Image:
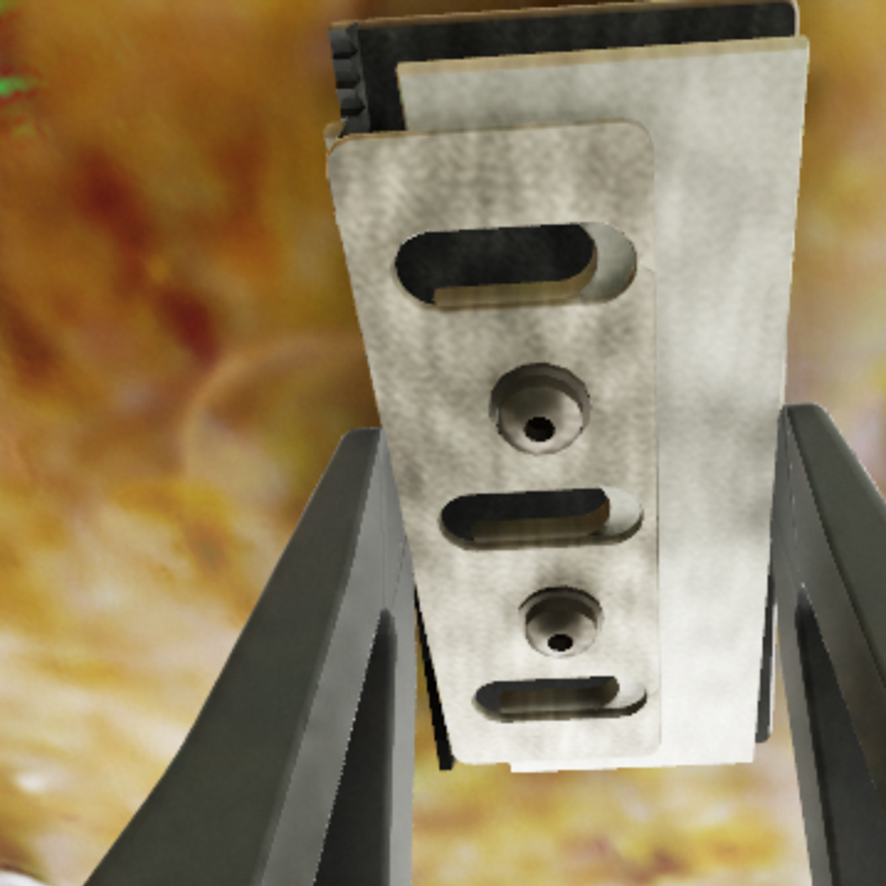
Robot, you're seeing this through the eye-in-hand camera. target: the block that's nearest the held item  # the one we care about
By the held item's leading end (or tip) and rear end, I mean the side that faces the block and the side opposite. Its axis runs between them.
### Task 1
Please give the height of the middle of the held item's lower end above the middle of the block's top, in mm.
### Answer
13.8 mm
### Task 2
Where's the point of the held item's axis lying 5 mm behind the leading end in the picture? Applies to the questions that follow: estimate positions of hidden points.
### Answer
[589, 522]
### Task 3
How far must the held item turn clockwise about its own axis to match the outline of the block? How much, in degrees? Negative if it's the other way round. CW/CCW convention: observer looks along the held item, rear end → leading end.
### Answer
-1
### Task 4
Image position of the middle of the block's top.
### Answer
[588, 444]
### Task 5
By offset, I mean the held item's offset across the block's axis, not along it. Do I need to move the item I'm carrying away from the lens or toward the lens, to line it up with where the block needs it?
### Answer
I need to move it away from the lens.
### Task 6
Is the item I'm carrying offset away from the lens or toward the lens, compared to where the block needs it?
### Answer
It's offset toward the lens.
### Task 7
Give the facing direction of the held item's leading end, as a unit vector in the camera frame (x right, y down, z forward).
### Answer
[0.00, -0.60, 0.80]
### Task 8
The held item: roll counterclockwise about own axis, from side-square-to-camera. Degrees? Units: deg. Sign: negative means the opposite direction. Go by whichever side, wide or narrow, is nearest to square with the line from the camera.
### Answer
+1
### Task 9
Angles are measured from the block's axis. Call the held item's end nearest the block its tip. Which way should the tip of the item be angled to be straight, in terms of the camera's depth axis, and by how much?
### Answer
Away from the camera, 11°
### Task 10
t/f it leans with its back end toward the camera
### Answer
false
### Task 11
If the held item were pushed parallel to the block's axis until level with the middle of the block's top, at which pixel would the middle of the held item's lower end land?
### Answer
[587, 427]
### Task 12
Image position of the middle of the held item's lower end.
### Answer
[587, 487]
